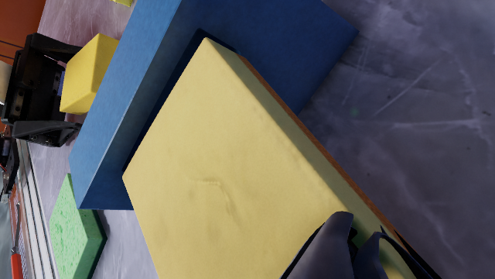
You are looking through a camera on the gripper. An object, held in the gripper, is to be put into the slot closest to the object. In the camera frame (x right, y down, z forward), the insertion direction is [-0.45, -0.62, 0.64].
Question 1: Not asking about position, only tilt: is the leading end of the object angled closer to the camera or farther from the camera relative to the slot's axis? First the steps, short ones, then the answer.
If it were straight, the object would be seen about 41° from end-on
It's seen about 46° from end-on
Its tail end leans 46 - 41 = 5° farther from the camera, so its leading end points closer to the camera
So: closer

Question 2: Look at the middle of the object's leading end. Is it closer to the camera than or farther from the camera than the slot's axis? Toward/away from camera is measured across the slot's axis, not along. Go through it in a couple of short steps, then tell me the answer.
Leading end at x=180, y=118, slot at x=179, y=112
Gap along the axis ≈ 5.6 mm
Pushed straight in, it lands at x=176, y=109
Its miss has a component of 3.9 px closer to the camera
Scale that way ≈ 1.9 px/mm
Offset = 3.9 / 1.9 = 2.1 mm
So: closer

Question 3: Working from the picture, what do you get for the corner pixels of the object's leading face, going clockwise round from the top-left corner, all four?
x=201, y=34, x=247, y=54, x=165, y=178, x=119, y=176

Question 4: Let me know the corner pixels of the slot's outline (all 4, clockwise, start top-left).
x=195, y=27, x=243, y=50, x=167, y=176, x=119, y=171

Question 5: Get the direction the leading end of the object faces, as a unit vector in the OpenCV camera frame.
[-0.48, -0.67, 0.57]

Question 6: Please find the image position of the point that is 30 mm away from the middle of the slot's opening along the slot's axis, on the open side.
x=207, y=161

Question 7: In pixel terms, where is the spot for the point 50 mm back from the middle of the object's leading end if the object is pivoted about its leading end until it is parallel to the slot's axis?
x=235, y=215

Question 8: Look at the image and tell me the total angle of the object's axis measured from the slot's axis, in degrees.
5°
